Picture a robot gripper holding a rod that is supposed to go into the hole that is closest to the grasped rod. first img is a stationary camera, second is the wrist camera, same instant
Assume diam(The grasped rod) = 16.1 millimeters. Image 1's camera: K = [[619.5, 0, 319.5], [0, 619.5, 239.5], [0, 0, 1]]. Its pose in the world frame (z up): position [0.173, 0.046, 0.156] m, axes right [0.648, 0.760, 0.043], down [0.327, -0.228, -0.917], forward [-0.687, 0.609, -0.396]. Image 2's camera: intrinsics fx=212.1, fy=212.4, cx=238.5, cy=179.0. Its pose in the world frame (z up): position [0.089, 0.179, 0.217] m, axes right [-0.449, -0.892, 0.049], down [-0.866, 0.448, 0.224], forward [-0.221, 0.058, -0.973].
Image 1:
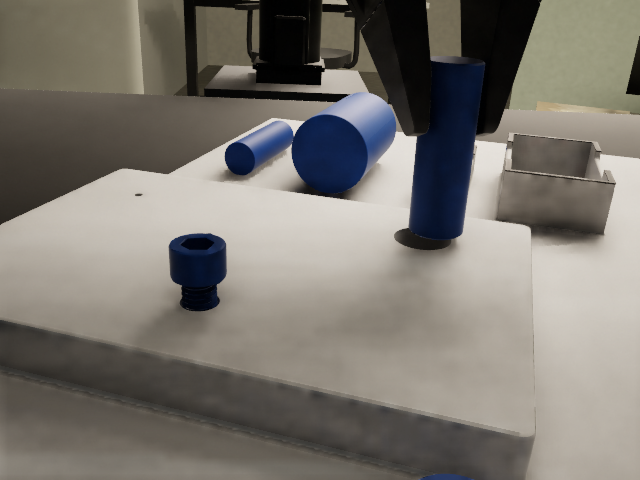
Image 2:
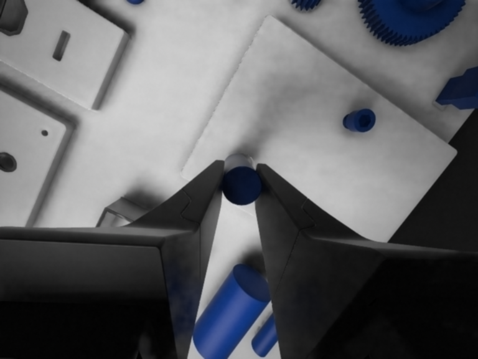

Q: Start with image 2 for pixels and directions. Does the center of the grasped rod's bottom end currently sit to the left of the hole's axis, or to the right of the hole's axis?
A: left
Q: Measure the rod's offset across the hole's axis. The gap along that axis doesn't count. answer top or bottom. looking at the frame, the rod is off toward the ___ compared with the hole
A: top
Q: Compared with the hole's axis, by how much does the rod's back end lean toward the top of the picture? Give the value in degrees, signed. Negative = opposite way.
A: 0.1
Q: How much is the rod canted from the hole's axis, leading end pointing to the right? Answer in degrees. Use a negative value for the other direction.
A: -0.8
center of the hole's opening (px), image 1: (422, 238)
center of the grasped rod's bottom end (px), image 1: (435, 230)
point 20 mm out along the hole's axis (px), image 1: (429, 173)
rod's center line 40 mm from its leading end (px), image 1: (450, 94)
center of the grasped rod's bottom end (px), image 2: (236, 166)
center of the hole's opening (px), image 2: (241, 166)
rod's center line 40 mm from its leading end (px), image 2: (240, 181)
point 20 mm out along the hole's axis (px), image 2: (243, 173)
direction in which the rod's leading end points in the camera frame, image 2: [-0.06, -0.22, 0.97]
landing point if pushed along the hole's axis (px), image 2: (235, 165)
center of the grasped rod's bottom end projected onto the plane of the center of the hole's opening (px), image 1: (434, 238)
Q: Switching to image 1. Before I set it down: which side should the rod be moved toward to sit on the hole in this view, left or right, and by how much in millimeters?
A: Left, 4 millimeters
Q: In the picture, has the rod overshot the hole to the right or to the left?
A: It has overshot to the right.
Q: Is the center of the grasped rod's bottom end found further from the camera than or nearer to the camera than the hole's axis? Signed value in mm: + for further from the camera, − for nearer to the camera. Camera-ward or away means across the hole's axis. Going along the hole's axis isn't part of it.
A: 1
